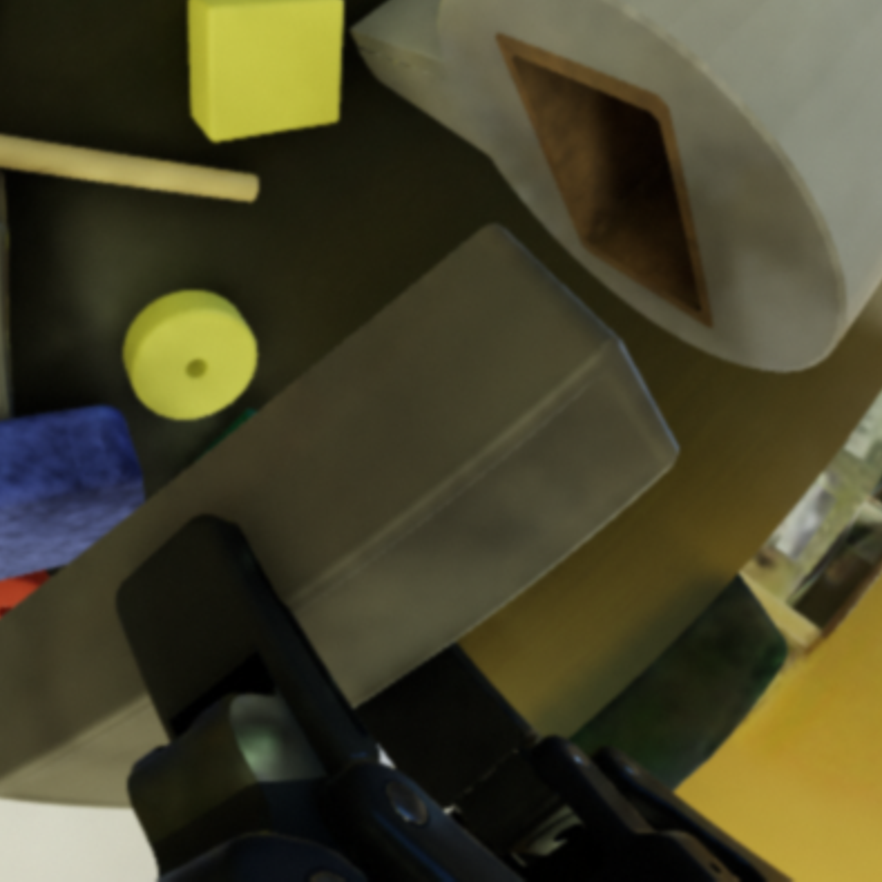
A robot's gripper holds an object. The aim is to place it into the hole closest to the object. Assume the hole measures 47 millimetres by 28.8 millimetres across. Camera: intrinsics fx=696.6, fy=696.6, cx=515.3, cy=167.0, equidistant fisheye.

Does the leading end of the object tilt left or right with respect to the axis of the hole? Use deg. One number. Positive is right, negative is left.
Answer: 4
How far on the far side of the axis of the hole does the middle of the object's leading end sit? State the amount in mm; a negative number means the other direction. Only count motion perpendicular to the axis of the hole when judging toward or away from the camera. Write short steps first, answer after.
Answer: Leading end at (599, 349), hole at (614, 193)
Gap along the axis ≈ 19.6 mm
Pushed straight in, it lands at (682, 260)
Its miss has a component of 0.6 px to the far side
Scale that way ≈ 2.45 px/mm
Offset = 0.6 / 2.45 = 0.2 mm
Answer: 0.2
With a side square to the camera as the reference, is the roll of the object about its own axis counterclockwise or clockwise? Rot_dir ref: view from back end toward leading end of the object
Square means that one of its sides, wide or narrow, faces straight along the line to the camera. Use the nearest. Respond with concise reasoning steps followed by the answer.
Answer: Across its leading end, its midline runs from (546, 296) to (660, 409)
Square to the camera, that would run from (538, 280) to (661, 417)
So it's rolled about 30° counterclockwise
Answer: counterclockwise
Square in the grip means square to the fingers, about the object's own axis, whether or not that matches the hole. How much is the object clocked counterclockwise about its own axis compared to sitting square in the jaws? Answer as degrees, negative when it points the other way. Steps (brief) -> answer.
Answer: Across its leading end, its midline runs from (546, 296) to (660, 409)
Square in the fingers, that would run from (545, 296) to (661, 409)
So it's rolled about 1° counterclockwise
Answer: 1
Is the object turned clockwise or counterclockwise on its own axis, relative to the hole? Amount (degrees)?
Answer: 0°
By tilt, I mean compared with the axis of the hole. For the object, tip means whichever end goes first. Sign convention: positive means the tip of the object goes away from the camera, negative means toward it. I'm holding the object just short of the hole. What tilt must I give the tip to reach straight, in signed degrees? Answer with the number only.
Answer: 7
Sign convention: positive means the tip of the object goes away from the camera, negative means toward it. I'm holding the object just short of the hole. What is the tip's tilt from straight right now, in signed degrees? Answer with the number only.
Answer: -7
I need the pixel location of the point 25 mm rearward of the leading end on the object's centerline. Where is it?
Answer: (470, 458)
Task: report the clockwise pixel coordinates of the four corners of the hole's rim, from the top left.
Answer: (509, 52), (657, 115), (702, 314), (586, 242)
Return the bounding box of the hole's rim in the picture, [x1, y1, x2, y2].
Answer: [509, 52, 702, 314]
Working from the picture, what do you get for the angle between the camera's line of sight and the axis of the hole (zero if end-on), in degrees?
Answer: 67
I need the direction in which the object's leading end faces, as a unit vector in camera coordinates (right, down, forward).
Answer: [0.76, -0.62, 0.18]
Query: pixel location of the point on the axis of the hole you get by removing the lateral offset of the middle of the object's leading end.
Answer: (527, 278)
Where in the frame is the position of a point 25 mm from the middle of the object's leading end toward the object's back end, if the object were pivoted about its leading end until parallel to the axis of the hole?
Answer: (479, 469)
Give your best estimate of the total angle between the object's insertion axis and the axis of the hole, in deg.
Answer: 8
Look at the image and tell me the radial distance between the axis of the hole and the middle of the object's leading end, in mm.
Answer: 15.2
